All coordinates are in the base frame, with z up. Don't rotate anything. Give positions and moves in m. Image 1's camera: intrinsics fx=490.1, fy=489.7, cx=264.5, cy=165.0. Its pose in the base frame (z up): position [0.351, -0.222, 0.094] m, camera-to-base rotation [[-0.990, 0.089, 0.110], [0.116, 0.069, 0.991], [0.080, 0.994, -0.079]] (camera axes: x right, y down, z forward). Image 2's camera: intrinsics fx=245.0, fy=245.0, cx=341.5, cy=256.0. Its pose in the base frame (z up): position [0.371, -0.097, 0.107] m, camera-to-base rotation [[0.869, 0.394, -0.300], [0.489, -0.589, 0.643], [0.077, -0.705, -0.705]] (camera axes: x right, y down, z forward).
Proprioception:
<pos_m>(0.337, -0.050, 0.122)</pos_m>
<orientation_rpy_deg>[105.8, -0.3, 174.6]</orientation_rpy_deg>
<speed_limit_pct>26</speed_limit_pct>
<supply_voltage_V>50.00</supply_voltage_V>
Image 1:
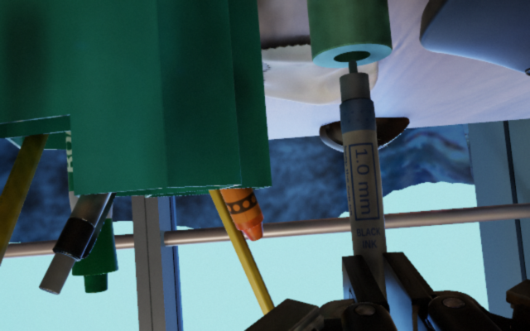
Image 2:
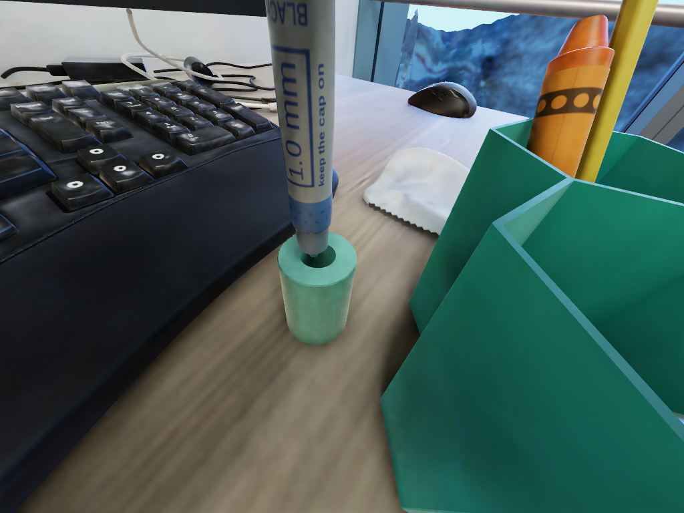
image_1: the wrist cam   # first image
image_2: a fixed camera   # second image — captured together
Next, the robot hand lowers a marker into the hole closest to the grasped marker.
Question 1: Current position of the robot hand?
(0.337, -0.050, 0.122)
